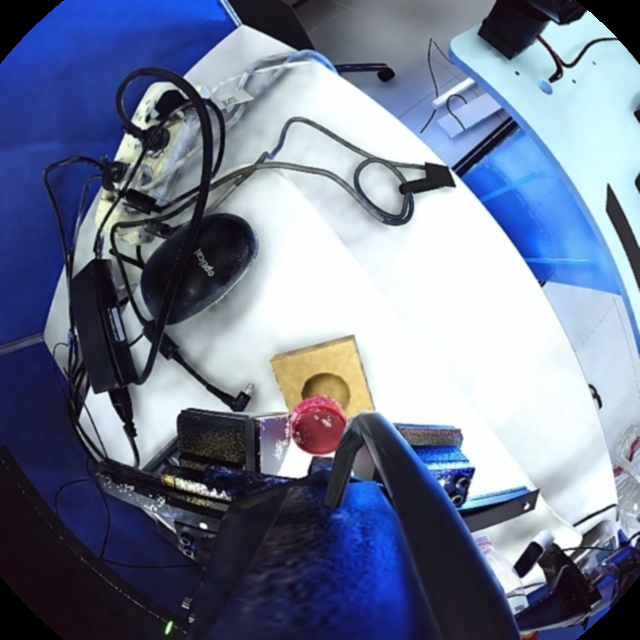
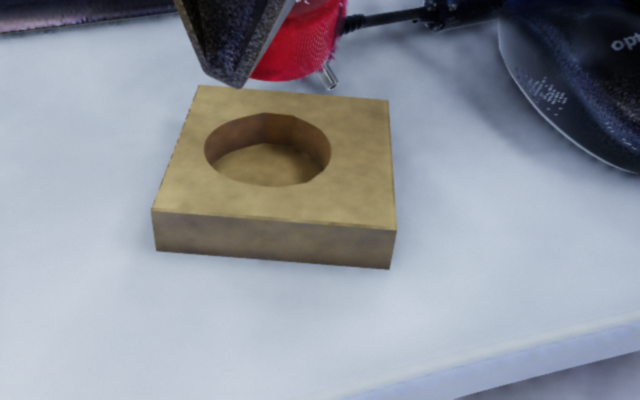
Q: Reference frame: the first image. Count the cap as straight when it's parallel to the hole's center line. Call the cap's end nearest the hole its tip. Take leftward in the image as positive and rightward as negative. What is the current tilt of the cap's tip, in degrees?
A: 5.9°

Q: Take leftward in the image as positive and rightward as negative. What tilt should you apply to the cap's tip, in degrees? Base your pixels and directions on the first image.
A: -5.9°

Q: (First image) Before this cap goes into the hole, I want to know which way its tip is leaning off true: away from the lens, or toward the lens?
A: Away from the lens
